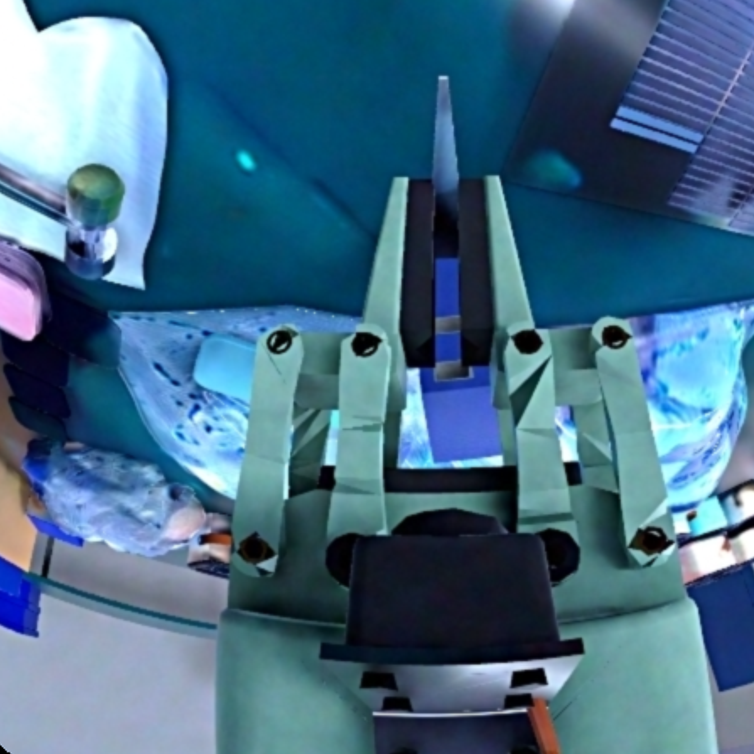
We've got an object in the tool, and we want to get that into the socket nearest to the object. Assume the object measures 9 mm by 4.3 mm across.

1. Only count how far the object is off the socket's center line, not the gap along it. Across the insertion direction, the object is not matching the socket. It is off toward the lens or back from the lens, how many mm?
Toward the lens, 2 mm.

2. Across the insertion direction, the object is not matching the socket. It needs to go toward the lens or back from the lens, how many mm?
Back from the lens, 2 mm.

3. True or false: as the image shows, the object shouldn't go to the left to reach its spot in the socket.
False

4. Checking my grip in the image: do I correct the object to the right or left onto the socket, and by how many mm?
Left, 2 mm
